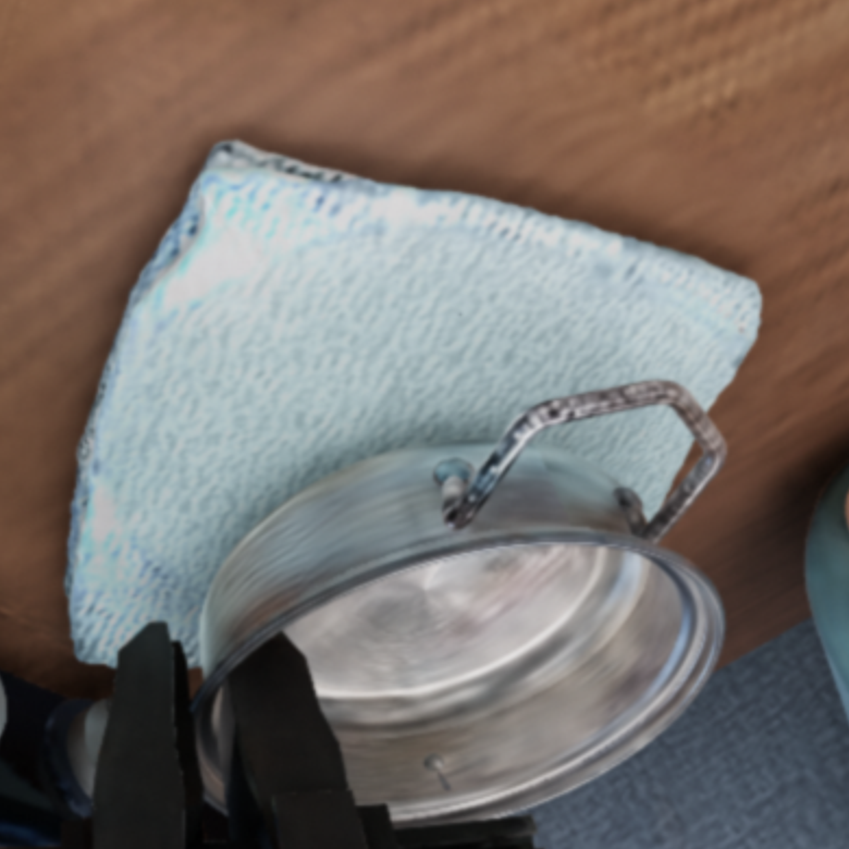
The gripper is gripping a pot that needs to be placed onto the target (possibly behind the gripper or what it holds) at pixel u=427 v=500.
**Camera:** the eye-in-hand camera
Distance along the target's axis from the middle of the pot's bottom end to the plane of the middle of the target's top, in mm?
7 mm
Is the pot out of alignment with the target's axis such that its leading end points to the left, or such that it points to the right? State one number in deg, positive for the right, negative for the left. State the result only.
3
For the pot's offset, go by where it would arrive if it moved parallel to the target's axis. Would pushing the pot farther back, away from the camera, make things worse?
Yes
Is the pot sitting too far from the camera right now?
Yes
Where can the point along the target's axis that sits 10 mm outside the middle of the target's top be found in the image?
(443, 540)
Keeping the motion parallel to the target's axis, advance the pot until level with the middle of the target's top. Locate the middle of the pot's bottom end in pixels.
(413, 558)
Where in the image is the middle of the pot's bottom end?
(423, 587)
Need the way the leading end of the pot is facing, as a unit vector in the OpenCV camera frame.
[-0.19, -0.75, 0.63]
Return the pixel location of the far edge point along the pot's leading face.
(462, 682)
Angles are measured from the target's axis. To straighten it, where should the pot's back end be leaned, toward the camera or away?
It should be leaned away from the camera.
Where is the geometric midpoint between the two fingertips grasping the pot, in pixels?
(202, 672)
